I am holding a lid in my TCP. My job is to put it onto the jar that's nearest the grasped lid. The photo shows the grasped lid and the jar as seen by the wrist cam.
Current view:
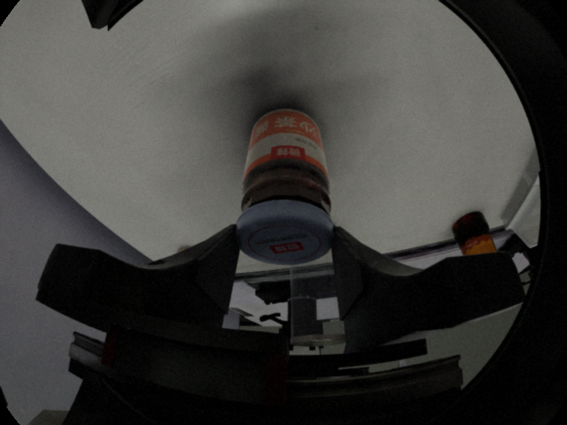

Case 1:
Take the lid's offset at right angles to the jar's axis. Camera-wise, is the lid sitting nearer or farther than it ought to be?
farther

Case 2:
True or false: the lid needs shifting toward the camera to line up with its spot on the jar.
True

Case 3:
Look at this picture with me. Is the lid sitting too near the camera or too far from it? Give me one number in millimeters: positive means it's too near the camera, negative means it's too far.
-6 mm
